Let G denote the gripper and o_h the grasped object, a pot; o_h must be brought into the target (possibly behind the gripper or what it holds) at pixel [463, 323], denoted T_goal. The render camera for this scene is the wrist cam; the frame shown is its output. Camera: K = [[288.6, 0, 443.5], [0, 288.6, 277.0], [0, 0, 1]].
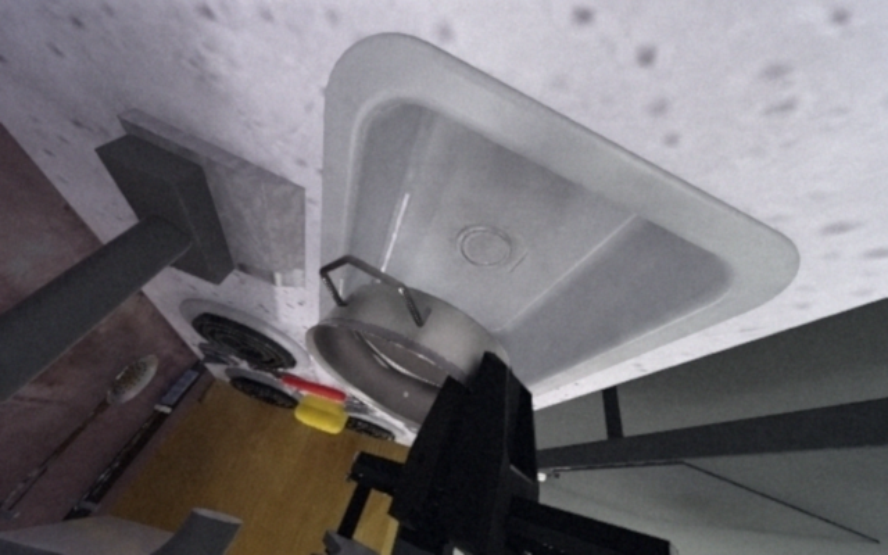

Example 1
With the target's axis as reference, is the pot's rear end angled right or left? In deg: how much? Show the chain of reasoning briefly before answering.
Leading end at (424, 344)
20 mm back along its center line: (405, 379)
If it were straight, that would be at (412, 381)
The difference has a component of 6.8 px left
At about 2.09 px/mm, that's 6.8 / 2.09 = 3.3 mm
Its rear end leans asin(3.3 / 20) = 9° that way, so its leading end points right
Answer: left, 9 deg
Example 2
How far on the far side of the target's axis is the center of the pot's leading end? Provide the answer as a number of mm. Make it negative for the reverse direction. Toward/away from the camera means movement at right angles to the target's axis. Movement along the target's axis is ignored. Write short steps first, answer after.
Leading end at (424, 344), target at (463, 323)
Gap along the axis ≈ 29.0 mm
Pushed straight in, it lands at (437, 300)
Its miss has a component of 15.2 px toward the camera
Scale that way ≈ 0.91 px/mm
Offset = 15.2 / 0.91 = 16.7 mm
Answer: -16.7
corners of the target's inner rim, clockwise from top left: (365, 70), (773, 280), (495, 405), (331, 342)
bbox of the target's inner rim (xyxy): [331, 70, 773, 405]
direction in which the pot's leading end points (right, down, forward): [0.39, -0.68, 0.62]
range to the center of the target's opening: 18.3 cm
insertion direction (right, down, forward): [0.23, -0.73, 0.64]
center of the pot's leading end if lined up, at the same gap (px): (453, 367)
